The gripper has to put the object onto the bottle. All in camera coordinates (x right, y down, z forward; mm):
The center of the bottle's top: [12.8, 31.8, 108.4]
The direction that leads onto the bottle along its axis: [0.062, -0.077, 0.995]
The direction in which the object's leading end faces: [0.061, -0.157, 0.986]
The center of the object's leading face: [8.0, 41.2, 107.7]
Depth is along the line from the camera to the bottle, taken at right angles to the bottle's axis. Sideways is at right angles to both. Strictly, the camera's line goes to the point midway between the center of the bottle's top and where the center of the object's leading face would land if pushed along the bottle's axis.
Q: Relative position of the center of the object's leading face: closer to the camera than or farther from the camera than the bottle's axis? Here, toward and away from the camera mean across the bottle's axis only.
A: farther
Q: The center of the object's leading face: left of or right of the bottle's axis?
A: left
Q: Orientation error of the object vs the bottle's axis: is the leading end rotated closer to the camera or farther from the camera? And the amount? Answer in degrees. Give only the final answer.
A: closer, 5 degrees
